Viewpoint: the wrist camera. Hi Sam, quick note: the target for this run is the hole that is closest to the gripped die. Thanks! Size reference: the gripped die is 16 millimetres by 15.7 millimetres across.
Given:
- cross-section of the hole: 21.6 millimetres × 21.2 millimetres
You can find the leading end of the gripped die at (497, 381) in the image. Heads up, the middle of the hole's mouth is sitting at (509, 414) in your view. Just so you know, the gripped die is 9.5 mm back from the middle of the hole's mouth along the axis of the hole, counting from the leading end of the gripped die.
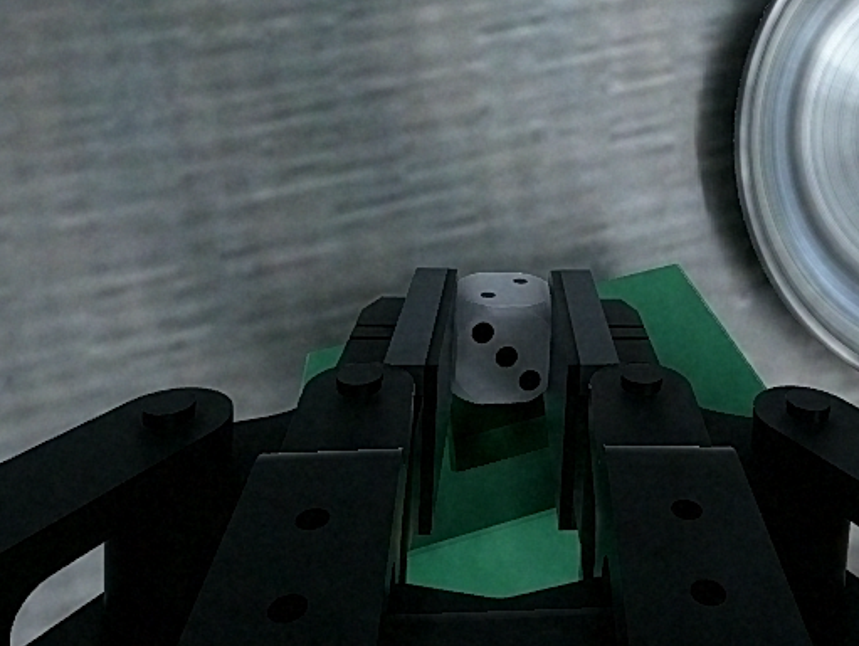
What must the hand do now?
Tilt the gripped die's rear end 14.2 degrees to the left and 5.7 degrees toward the viewer, pivoting on its leading end. Move the gripped die 3.9 mm away from the viewer. Then push it straight in.
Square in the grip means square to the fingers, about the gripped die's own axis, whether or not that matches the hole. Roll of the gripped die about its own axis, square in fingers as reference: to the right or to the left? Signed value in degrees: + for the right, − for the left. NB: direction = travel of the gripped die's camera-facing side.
6.8
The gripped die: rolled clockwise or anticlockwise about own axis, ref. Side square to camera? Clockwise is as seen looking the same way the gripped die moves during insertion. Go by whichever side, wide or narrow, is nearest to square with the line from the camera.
Anticlockwise
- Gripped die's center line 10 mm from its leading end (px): (501, 323)
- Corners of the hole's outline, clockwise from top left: (444, 394), (559, 364), (582, 437), (450, 474)
